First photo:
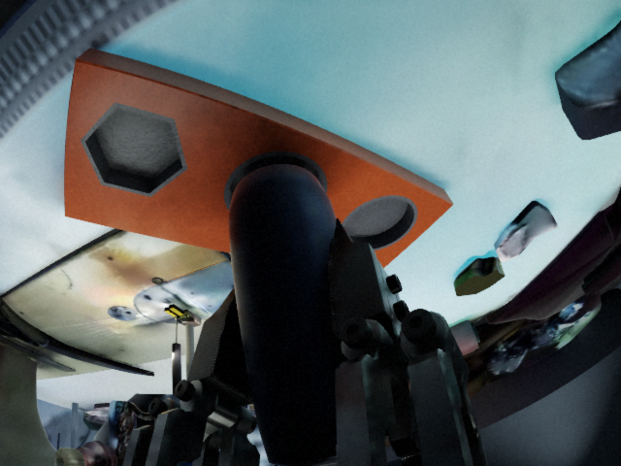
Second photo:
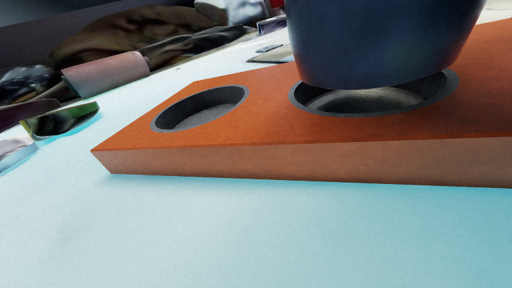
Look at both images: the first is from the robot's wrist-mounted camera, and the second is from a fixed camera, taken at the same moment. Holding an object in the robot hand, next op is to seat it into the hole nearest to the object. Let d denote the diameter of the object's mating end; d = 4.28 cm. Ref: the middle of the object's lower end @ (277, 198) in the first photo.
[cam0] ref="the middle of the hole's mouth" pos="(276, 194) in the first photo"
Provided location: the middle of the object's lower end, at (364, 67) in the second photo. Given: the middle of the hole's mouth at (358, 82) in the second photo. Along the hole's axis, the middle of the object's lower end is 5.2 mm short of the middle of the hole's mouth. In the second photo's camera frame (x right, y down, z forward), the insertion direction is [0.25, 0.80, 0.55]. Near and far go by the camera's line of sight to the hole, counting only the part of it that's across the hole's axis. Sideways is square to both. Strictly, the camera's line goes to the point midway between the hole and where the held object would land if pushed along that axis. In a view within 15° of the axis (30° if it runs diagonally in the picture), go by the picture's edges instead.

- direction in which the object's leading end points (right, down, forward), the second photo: [0.25, 0.80, 0.55]
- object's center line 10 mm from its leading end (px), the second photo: (366, 32)
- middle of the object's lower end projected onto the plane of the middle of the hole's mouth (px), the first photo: (276, 190)
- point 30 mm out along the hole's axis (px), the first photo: (285, 245)
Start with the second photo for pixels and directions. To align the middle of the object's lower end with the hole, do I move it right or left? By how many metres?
left, 0.001 m
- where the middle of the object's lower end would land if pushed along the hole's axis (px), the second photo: (363, 83)
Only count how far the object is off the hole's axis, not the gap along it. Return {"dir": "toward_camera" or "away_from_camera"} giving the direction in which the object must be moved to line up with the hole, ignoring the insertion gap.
{"dir": "away_from_camera"}
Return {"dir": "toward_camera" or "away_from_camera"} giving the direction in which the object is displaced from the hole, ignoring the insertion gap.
{"dir": "toward_camera"}
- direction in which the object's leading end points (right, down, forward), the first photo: [-0.19, -0.76, 0.63]
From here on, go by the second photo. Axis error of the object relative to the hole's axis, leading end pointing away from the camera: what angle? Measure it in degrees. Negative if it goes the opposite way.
0
